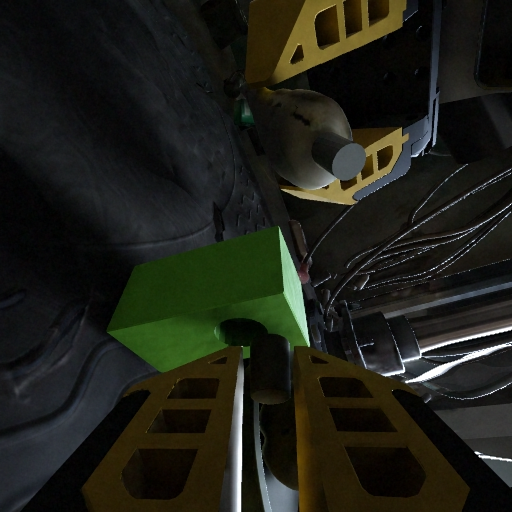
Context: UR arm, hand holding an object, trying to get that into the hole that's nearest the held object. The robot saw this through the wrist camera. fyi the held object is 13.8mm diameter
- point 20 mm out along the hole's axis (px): (238, 391)
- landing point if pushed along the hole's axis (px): (269, 335)
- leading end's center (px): (269, 343)
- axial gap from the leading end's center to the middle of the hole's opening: 3.1 mm
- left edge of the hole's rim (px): (214, 333)
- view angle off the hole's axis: 59 deg
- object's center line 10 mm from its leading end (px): (270, 371)
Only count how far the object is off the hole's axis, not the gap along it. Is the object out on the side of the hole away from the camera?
Yes
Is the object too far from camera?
Yes
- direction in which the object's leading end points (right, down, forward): [0.02, -0.68, 0.74]
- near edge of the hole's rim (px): (240, 317)
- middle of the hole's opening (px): (241, 333)
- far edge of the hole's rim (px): (241, 346)
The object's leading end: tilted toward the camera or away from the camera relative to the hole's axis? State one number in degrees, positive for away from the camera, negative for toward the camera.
1
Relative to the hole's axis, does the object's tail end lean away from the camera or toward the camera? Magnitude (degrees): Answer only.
1 deg toward
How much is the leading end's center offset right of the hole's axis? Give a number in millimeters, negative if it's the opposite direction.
10.1
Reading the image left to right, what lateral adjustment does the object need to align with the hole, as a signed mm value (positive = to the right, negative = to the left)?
-10.1 mm
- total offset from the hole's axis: 10.2 mm
